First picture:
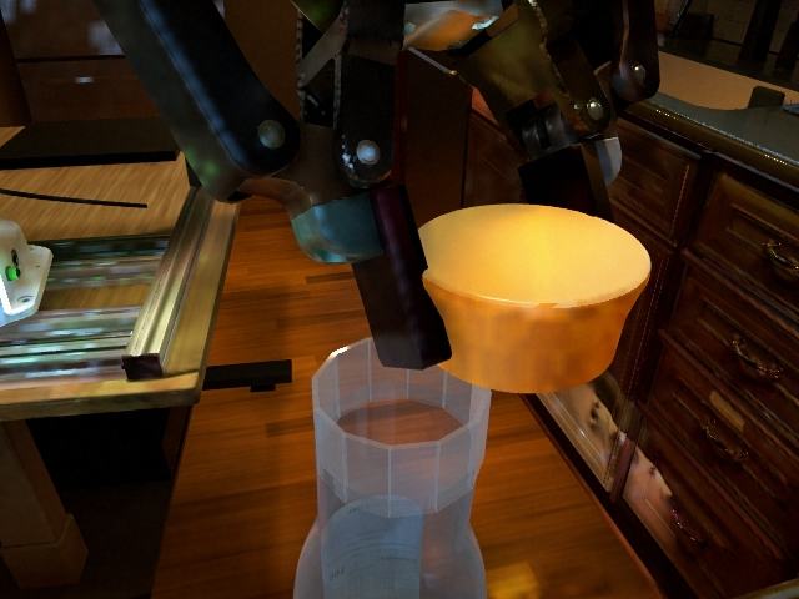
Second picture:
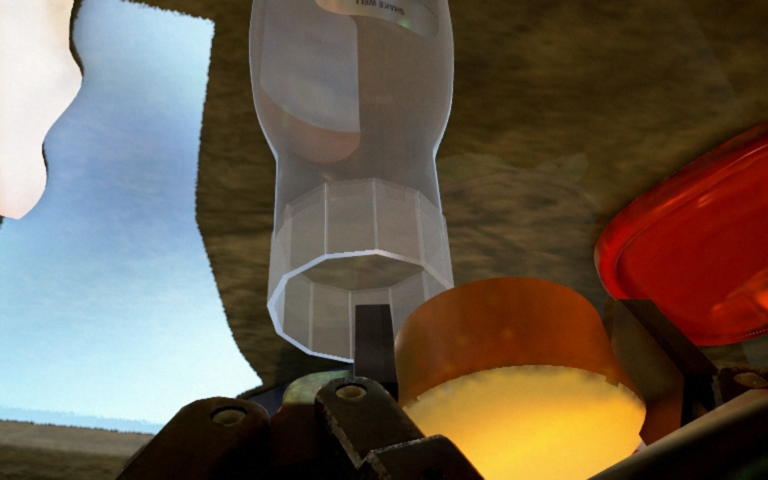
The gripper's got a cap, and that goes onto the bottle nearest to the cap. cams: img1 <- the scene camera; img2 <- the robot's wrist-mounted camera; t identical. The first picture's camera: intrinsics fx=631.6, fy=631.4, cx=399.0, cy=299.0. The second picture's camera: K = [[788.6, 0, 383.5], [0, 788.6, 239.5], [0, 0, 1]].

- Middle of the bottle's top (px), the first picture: [400, 384]
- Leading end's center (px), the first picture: [515, 335]
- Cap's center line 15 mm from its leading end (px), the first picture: [520, 280]
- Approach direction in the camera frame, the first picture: [-0.01, 0.85, 0.52]
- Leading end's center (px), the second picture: [497, 344]
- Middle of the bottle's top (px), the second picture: [363, 310]
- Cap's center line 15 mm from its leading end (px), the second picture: [507, 404]
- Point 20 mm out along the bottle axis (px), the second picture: [365, 391]
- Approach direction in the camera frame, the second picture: [-0.04, -0.75, 0.66]
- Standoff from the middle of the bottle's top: 6 mm
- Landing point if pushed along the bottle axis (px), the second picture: [493, 321]
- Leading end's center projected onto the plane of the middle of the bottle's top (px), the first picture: [513, 357]
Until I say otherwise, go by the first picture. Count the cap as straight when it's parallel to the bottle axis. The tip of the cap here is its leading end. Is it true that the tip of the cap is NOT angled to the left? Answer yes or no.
yes
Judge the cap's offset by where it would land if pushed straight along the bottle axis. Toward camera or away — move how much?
14 mm toward the camera.
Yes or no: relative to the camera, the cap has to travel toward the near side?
Yes
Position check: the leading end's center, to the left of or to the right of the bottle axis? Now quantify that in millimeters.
26 mm right
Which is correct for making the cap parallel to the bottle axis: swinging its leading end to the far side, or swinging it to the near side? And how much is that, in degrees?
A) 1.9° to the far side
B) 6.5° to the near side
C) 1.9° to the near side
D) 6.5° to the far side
A
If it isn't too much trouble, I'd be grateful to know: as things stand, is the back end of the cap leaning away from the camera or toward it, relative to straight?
Away
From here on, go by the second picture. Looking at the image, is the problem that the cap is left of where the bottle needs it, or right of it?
It's right of it.
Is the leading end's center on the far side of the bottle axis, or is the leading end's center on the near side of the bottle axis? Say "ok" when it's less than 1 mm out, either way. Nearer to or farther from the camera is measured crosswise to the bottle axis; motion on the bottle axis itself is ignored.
Far side
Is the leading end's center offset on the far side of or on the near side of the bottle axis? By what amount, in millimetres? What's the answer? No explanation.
9 mm to the far side
